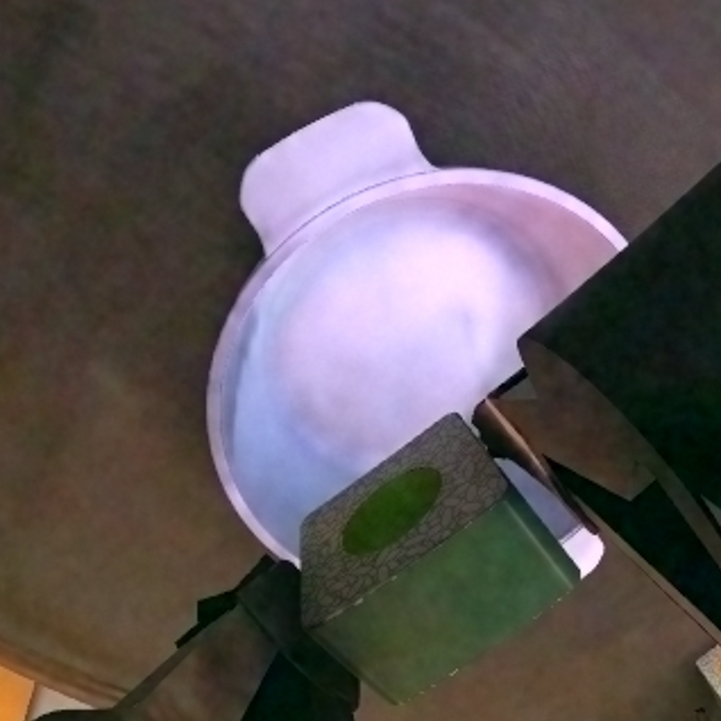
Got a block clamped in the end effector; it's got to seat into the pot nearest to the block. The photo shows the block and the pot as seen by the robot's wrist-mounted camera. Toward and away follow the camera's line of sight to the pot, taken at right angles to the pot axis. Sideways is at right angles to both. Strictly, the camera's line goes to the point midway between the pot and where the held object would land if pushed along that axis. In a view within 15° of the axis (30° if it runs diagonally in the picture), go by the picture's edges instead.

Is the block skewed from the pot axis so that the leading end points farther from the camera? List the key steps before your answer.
Leading end at (408, 503)
30 mm back along its center line: (438, 586)
If it were straight, that would be at (443, 609)
The difference has a component of 21.1 px closer to the camera
At about 4.43 px/mm, that's 21.1 / 4.43 = 4.8 mm
Its rear end leans asin(4.8 / 30) = 9° that way, so its leading end points farther from the camera
Answer: Yes
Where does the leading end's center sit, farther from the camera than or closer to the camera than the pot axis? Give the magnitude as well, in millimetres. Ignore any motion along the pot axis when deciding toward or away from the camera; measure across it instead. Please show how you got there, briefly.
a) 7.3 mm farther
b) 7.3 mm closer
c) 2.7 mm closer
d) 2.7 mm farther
Leading end at (408, 503), pot at (457, 419)
Gap along the axis ≈ 34.2 mm
Pushed straight in, it lands at (382, 423)
Its miss has a component of 25.8 px closer to the camera
Scale that way ≈ 3.53 px/mm
Offset = 25.8 / 3.53 = 7.3 mm
Answer: b
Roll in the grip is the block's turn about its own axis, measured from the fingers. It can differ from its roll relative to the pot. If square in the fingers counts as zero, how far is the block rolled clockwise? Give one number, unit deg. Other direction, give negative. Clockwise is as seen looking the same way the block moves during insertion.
+3
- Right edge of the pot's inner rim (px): (656, 324)
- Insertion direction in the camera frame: [-0.17, -0.24, 0.95]
